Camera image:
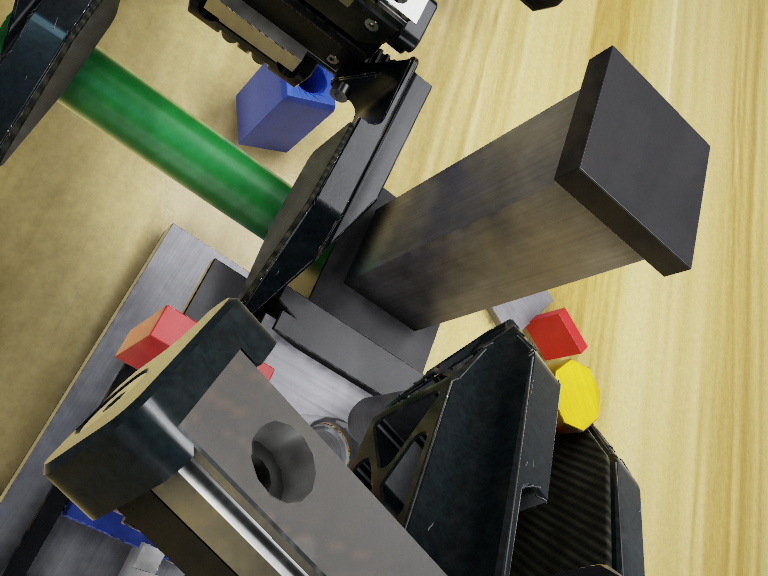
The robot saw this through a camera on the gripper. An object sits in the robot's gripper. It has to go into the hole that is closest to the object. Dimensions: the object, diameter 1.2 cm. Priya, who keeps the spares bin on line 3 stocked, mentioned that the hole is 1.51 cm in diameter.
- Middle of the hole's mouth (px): (330, 453)
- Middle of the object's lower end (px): (364, 423)
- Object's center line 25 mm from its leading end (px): (428, 414)
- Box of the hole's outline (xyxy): [300, 419, 359, 488]
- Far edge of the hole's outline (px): (359, 449)
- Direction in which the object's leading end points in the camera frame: [-0.56, 0.23, 0.79]
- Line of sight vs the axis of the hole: 30°
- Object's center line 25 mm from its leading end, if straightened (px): (427, 413)
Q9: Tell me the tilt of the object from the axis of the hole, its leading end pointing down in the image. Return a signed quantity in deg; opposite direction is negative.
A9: 0
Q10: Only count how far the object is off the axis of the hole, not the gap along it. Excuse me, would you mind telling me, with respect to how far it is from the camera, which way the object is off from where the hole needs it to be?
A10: Too far from the camera
